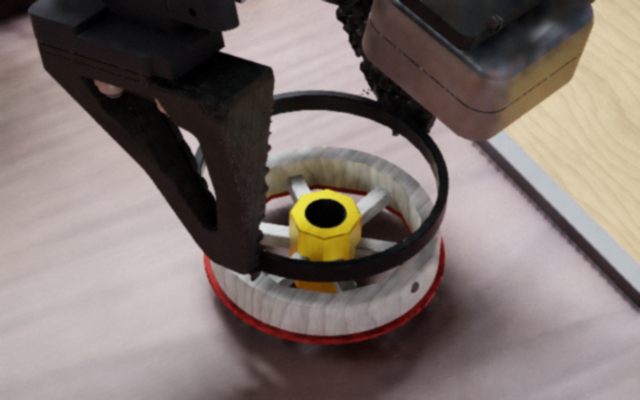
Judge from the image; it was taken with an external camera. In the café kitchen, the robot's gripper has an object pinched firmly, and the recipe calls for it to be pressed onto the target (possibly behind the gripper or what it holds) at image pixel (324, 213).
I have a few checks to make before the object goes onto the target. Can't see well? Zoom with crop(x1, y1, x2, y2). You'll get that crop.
crop(160, 40, 520, 400)
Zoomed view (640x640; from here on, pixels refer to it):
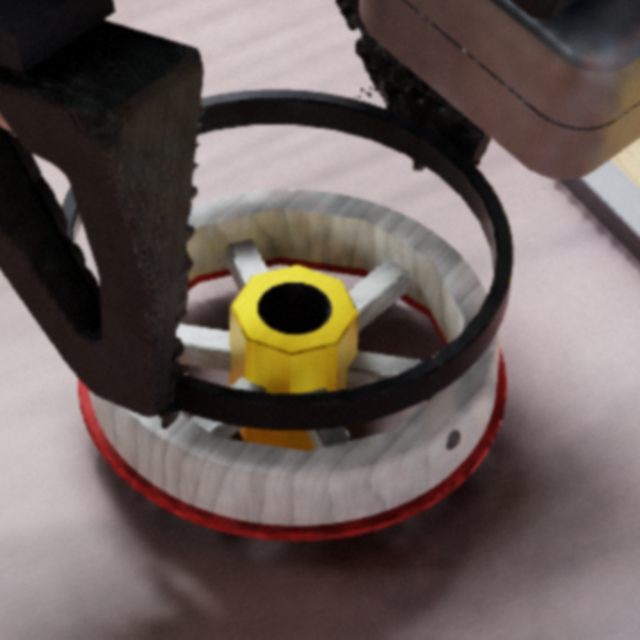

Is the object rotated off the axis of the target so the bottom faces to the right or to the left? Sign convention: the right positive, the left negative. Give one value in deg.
-1

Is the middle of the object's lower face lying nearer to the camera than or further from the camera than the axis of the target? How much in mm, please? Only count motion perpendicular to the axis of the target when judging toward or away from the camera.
2.1 mm further

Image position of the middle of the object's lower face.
[283, 267]

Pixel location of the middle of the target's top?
[293, 307]

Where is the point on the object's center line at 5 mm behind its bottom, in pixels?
[284, 244]

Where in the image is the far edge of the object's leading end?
[288, 115]

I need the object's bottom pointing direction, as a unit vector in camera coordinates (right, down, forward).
[-0.04, 0.72, 0.70]

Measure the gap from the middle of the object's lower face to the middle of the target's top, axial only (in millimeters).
6.9

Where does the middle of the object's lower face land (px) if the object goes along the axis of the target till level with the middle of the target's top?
[282, 298]

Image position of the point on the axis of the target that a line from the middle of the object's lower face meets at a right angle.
[294, 276]

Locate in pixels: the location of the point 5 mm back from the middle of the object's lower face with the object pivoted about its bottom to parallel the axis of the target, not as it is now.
[284, 244]

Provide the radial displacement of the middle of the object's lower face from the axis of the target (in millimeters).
2.7
